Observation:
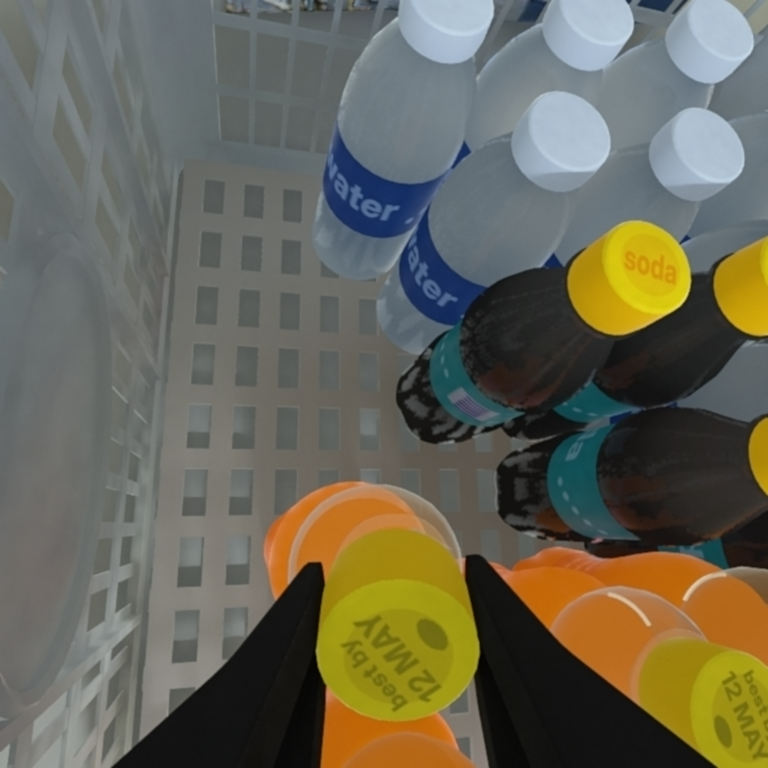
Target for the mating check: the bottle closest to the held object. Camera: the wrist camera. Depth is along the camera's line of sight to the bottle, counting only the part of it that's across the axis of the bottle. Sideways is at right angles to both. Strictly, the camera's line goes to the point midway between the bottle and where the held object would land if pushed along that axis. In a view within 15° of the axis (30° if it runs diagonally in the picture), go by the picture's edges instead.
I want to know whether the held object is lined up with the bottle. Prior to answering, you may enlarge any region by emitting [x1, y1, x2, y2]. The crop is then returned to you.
[180, 458, 490, 768]
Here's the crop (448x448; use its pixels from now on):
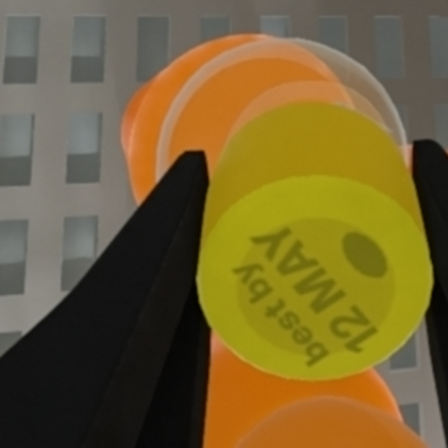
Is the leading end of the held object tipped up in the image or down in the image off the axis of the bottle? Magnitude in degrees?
Up, 30 degrees
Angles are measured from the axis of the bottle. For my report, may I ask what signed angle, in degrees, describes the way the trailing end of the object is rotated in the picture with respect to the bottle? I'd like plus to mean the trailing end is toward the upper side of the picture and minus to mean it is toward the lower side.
-30°
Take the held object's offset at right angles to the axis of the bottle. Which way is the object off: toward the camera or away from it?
Toward the camera, 6.1 mm.
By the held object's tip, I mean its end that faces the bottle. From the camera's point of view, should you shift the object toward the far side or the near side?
The far side
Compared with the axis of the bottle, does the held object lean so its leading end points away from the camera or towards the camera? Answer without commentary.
Away
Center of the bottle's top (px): [338, 182]
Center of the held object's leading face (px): [310, 193]
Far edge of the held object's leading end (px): [400, 229]
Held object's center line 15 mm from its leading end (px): [314, 265]
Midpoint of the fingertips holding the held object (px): [310, 180]
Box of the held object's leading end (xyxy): [210, 100, 410, 280]
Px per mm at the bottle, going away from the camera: 6.4
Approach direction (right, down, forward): [-0.24, 0.24, 0.94]
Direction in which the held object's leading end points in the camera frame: [-0.01, -0.22, 0.98]
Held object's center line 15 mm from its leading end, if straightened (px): [342, 206]
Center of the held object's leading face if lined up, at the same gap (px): [356, 188]
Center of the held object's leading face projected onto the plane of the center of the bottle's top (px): [296, 186]
